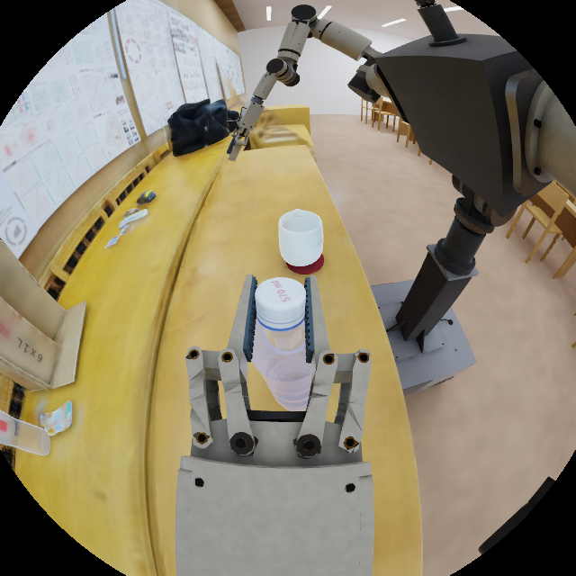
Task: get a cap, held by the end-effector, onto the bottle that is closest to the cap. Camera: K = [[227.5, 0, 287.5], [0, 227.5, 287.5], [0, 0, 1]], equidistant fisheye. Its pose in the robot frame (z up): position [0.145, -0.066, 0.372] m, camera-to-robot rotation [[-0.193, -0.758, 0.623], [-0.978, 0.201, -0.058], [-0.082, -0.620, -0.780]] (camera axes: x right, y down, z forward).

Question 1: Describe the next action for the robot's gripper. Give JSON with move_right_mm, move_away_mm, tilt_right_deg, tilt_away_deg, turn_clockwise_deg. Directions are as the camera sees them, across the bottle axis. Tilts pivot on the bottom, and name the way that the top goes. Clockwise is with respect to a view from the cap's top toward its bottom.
{"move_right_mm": -0.2, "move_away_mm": -3.6, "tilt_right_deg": -8, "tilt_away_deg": -14, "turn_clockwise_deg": 0}

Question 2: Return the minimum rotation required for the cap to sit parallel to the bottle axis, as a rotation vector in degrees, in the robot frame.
[-8, -13, 0]

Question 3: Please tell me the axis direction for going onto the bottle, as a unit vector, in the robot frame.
[0.00, 0.00, -1.00]

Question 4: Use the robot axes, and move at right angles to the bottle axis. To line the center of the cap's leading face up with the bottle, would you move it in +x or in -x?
-x

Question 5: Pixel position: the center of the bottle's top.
(282, 322)

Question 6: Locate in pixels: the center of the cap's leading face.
(280, 314)

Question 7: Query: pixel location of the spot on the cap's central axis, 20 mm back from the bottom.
(280, 291)

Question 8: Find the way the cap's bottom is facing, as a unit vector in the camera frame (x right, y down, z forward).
[-0.01, 0.80, 0.60]

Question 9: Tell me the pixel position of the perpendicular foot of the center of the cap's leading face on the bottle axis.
(281, 318)

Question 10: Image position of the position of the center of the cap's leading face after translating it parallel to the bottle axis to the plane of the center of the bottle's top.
(281, 318)

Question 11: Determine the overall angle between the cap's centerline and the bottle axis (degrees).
16°
